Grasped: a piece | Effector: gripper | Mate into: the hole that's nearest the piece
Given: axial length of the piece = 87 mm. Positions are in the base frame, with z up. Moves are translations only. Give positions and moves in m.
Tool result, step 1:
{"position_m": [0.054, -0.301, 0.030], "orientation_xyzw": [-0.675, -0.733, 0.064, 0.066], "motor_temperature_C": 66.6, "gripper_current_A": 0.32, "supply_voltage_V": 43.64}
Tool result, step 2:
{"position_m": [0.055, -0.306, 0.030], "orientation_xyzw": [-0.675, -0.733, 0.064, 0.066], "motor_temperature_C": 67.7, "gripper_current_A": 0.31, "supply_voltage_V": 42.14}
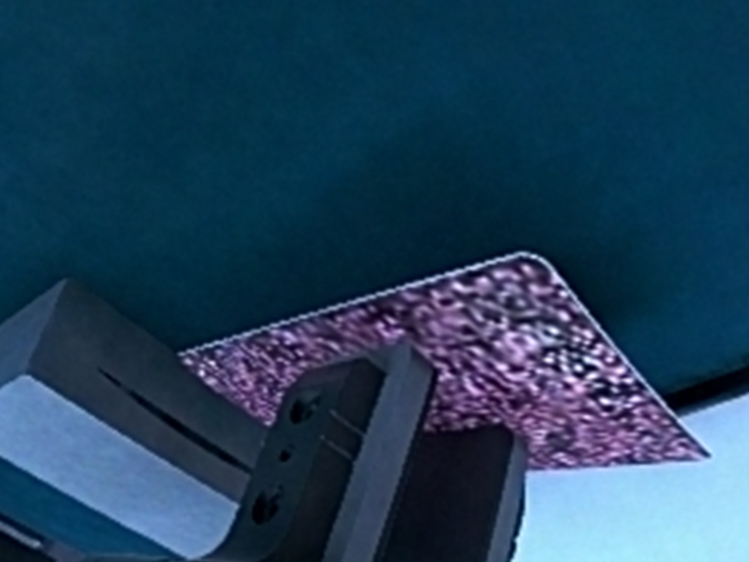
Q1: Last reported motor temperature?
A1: 67.7 C
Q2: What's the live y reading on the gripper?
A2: -0.306
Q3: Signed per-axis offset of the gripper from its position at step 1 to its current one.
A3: [0.001, -0.005, 0.000]
